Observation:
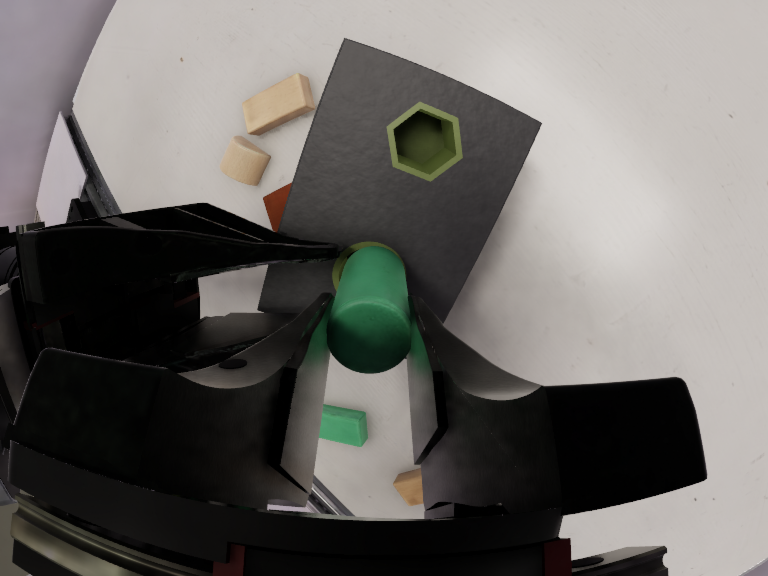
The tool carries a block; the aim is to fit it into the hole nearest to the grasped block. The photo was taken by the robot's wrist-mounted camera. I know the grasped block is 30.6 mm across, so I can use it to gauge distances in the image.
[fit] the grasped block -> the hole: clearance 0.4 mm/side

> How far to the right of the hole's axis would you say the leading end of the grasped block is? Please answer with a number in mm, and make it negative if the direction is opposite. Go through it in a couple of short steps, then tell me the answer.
Leading end at [373, 275], hole at [369, 277]
Gap along the axis ≈ 5.4 mm
Pushed straight in, it lands at [374, 270]
Its miss has a component of 4.5 px to the right
Scale that way ≈ 1.99 px/mm
Offset = 4.5 / 1.99 = 2.3 mm
So: 2.3

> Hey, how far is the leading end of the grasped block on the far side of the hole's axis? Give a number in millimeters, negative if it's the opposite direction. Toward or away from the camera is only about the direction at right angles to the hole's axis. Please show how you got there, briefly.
Leading end at [373, 275], hole at [369, 277]
Gap along the axis ≈ 5.4 mm
Pushed straight in, it lands at [374, 270]
Its miss has a component of 6.7 px nearer to the camera
Scale that way ≈ 1.81 px/mm
Offset = 6.7 / 1.81 = 3.7 mm
So: -3.7

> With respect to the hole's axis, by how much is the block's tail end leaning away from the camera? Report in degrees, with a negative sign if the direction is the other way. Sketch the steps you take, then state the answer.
Leading end at [373, 275]
50 mm back along its center line: [370, 322]
If it were straight, that would be at [370, 331]
The difference has a component of 8.3 px nearer to the camera
At about 2.28 px/mm, that's 8.3 / 2.28 = 3.6 mm
Its tail end leans asin(3.6 / 50) = 4° that way, so its leading end points further from the camera
So: -4
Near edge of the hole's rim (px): [371, 247]
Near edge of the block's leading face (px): [376, 245]
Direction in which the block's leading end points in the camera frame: [0.00, -0.38, 0.92]
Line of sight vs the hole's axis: 25 degrees
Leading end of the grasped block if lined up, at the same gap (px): [368, 281]
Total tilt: 4 degrees
